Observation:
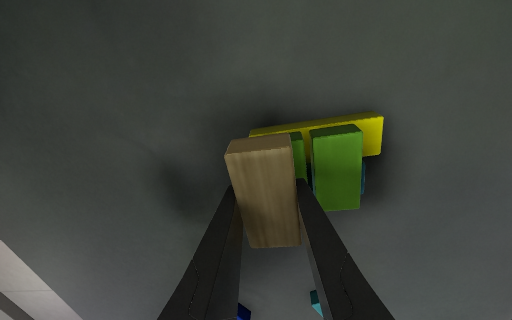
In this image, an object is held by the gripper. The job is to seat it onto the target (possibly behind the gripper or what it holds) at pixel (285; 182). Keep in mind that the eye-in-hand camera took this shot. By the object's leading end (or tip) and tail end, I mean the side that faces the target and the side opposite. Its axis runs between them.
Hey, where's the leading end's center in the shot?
(268, 185)

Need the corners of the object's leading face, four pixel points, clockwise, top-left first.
(230, 138), (289, 130), (299, 222), (253, 226)

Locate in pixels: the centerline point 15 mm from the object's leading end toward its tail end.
(267, 205)

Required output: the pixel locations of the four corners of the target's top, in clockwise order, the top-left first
(255, 145), (304, 138), (310, 213), (270, 216)

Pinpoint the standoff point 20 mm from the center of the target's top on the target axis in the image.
(286, 202)

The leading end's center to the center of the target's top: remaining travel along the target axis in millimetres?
25.1 mm

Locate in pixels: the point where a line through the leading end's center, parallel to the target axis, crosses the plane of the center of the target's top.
(270, 162)

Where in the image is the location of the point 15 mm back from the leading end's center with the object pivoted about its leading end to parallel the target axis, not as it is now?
(267, 204)

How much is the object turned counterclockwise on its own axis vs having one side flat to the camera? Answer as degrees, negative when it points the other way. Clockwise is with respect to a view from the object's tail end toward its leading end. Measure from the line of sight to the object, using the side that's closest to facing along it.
+10

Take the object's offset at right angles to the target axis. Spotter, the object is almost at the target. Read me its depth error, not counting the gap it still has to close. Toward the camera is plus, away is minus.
+14.5 mm
